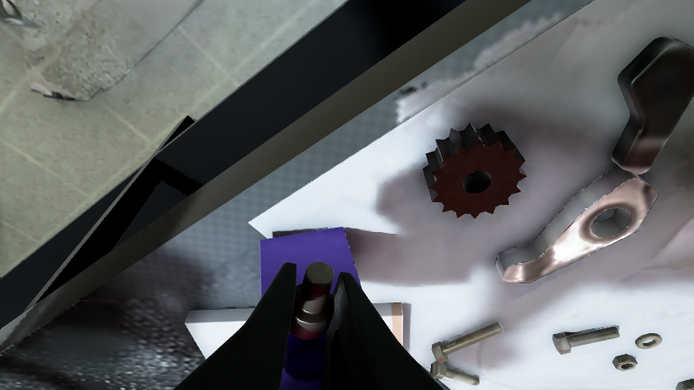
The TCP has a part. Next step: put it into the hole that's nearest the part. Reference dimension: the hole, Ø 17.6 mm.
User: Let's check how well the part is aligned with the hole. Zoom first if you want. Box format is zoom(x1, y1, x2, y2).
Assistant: zoom(210, 200, 400, 390)
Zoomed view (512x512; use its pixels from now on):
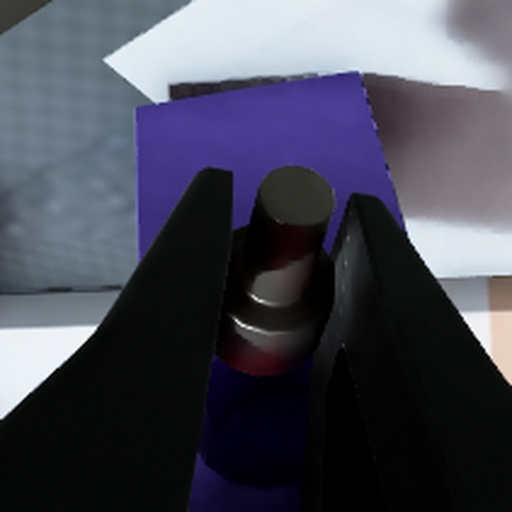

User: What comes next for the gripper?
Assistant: Swing the part's rear end 15 degrees left and 5 degrees away from the camera, pivoting on its leading end. Move the part 2 mm toward the camera. Then push it straight in.
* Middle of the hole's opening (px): x=271, y=406
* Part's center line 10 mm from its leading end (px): x=278, y=259
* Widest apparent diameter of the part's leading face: 128 px
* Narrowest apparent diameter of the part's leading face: 110 px
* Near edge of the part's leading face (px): x=269, y=378
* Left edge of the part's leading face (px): x=196, y=324
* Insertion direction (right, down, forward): [0.04, 0.80, 0.59]
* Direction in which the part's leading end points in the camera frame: [-0.23, 0.77, 0.60]
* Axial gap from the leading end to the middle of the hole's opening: 13 mm
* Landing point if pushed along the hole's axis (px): x=273, y=390
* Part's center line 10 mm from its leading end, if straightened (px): x=249, y=255
